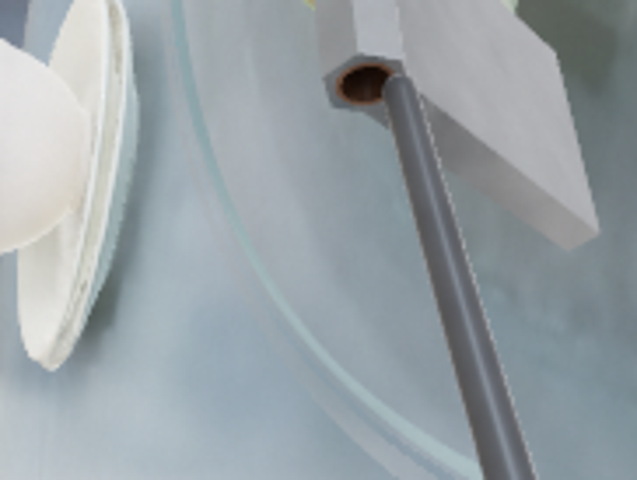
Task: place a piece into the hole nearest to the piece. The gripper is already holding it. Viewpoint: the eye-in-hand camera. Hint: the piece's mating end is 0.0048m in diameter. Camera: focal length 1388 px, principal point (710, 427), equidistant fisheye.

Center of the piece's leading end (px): (397, 82)
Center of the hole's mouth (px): (366, 84)
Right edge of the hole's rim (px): (392, 80)
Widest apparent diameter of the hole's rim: 52 px
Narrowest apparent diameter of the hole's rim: 35 px
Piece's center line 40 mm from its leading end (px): (470, 345)
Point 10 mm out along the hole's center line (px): (374, 145)
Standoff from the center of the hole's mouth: 1.2 mm
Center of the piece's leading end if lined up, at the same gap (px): (367, 91)
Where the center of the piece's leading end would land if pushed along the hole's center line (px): (396, 75)
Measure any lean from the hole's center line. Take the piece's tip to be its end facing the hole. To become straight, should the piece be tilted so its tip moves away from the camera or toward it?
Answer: It should be tilted so its tip moves toward the camera.
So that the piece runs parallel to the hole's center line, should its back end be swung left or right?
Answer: Left
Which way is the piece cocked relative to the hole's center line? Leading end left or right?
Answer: Left
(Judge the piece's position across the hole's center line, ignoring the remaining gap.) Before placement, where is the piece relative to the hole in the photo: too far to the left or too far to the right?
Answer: It's too far to the right.
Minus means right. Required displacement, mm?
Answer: 3.8 mm
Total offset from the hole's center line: 3.9 mm
